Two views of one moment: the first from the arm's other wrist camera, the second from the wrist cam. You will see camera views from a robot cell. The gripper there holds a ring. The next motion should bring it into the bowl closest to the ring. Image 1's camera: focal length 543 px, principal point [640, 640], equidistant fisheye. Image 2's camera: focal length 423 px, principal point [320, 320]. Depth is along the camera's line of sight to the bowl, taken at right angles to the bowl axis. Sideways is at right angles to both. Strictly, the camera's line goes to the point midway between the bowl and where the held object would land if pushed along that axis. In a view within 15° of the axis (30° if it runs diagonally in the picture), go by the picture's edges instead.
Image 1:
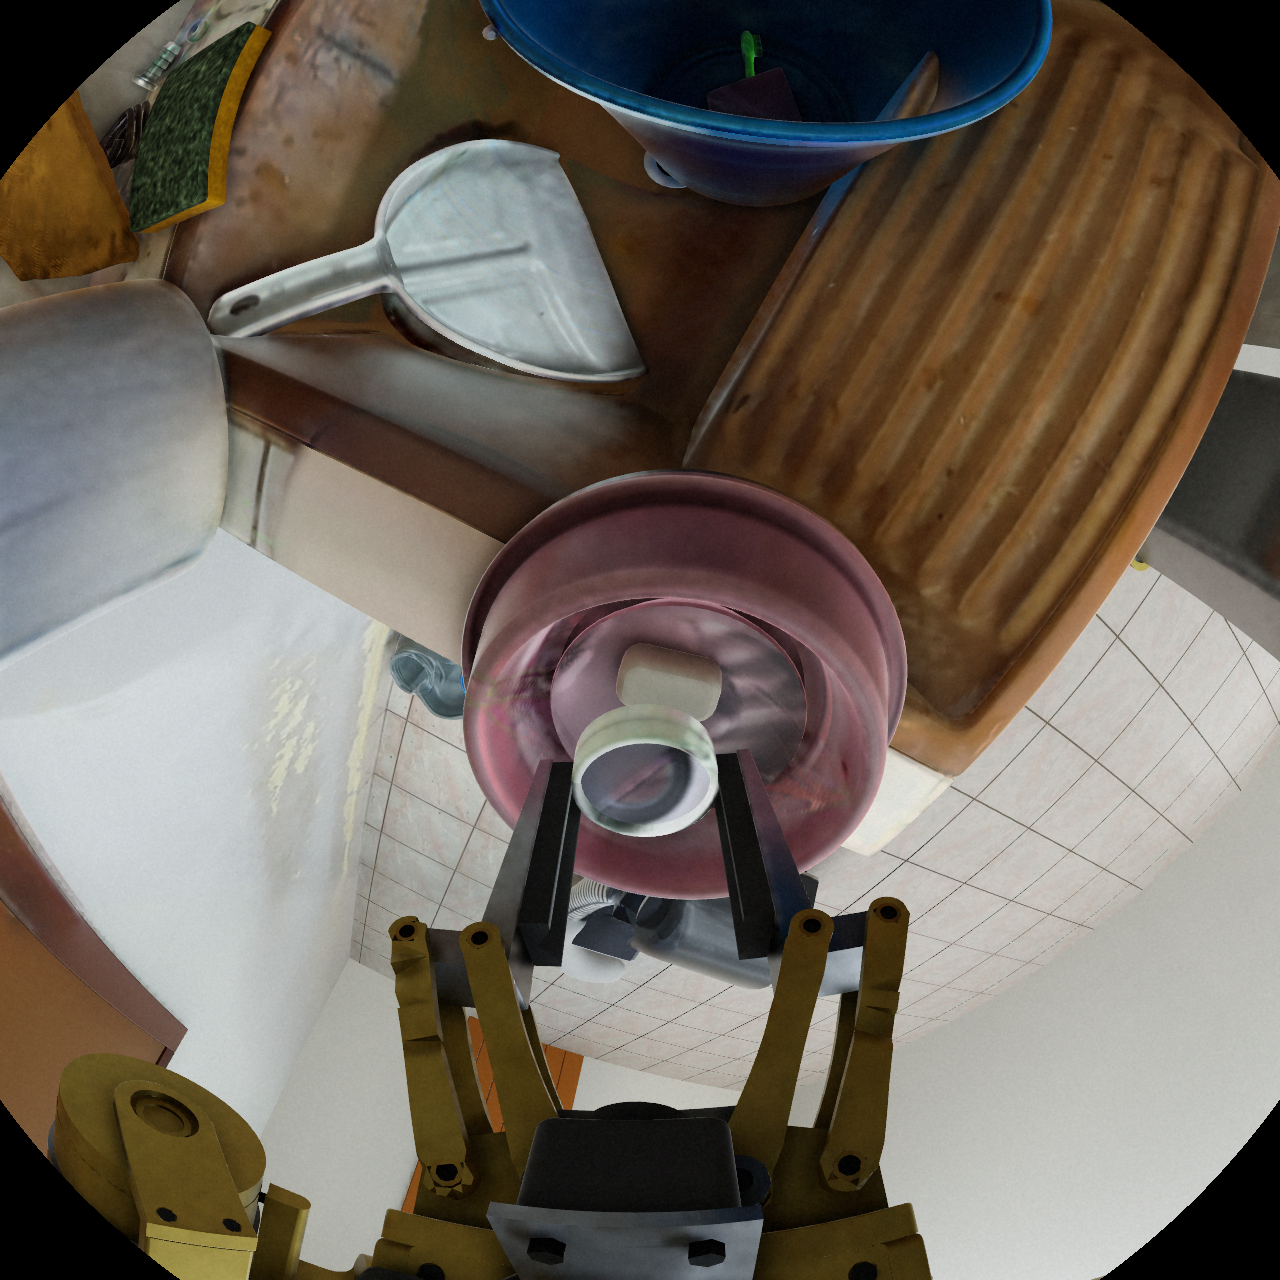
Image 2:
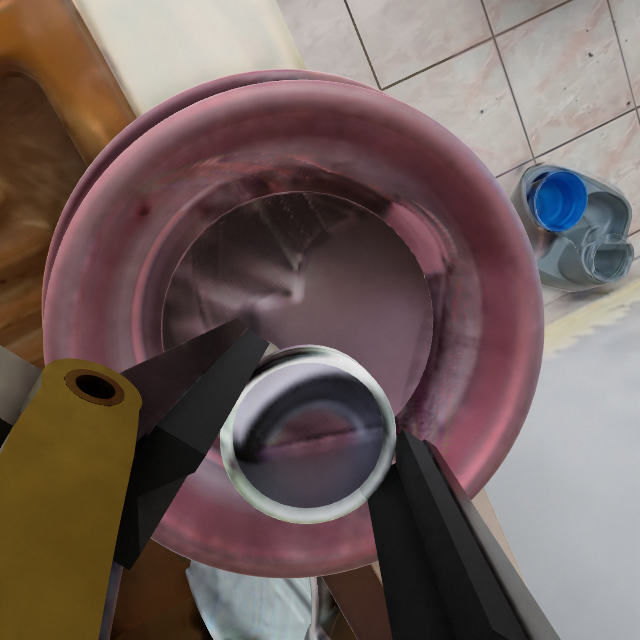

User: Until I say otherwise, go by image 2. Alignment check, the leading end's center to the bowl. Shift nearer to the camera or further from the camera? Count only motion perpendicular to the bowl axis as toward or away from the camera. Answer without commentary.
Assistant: nearer

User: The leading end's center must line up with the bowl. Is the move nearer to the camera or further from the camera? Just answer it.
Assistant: nearer

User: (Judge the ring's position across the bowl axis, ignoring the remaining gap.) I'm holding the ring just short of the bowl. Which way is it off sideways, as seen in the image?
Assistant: Left.

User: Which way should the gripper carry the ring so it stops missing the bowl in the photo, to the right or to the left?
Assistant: It should carry it to the right.

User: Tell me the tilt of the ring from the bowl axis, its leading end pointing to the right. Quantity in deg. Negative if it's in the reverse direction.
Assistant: +2.1

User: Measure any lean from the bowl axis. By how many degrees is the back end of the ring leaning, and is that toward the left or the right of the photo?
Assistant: 2.1°, toward the left.

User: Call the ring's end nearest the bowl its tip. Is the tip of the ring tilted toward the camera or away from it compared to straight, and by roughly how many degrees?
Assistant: Away from the camera, 7.8°

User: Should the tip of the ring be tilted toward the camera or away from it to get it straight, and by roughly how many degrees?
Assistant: Toward the camera, 7.8°
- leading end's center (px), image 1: [645, 757]
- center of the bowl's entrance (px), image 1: [669, 780]
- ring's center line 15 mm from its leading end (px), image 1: [645, 788]
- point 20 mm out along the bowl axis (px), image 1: [663, 818]
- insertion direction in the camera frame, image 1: [0.14, -0.47, 0.87]
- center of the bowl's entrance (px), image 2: [319, 351]
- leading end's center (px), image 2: [307, 421]
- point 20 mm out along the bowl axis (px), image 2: [329, 369]
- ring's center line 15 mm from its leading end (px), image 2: [309, 438]
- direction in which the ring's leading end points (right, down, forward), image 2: [-0.07, -0.07, 1.00]
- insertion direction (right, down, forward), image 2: [-0.15, -0.18, 0.97]
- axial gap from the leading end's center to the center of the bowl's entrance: 9.8 mm
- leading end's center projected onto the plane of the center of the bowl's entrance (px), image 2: [303, 409]
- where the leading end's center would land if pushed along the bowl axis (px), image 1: [648, 740]
